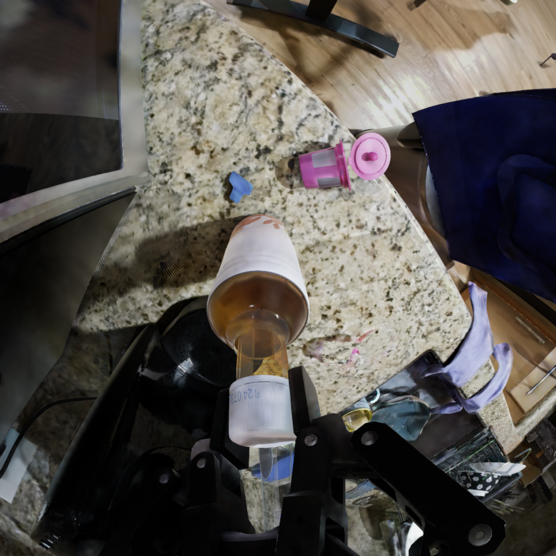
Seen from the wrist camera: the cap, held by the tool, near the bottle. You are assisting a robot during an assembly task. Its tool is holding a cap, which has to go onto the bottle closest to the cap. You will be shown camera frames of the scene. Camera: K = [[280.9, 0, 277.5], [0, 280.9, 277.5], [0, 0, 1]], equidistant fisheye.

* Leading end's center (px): (262, 390)
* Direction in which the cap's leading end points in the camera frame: [-0.07, -0.65, 0.75]
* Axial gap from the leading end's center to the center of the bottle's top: 4.1 mm
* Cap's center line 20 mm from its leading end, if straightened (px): (263, 425)
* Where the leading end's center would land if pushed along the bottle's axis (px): (262, 383)
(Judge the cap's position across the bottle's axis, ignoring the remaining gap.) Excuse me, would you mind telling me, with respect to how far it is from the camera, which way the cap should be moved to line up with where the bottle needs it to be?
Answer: Nearer the camera
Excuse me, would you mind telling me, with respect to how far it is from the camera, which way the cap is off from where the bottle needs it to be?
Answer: Too far from the camera
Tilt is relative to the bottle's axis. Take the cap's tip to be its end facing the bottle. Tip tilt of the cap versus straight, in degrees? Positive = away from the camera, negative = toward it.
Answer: -15°
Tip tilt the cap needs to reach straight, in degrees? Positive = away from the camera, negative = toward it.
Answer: +15°
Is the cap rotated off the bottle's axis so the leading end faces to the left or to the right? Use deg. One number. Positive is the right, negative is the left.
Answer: -1
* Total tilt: 15 degrees
